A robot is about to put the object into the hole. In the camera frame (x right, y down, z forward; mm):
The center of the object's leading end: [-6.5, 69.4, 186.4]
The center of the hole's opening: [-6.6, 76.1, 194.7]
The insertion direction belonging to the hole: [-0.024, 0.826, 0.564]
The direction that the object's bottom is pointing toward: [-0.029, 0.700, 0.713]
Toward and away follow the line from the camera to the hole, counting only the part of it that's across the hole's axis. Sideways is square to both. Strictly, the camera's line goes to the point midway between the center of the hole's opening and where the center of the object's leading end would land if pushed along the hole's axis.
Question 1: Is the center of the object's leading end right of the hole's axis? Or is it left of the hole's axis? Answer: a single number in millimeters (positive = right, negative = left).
-0.2

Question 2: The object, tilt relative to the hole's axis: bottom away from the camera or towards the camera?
away

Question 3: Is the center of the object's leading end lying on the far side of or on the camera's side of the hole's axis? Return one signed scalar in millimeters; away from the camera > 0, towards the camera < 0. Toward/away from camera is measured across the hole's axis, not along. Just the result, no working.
-3.1
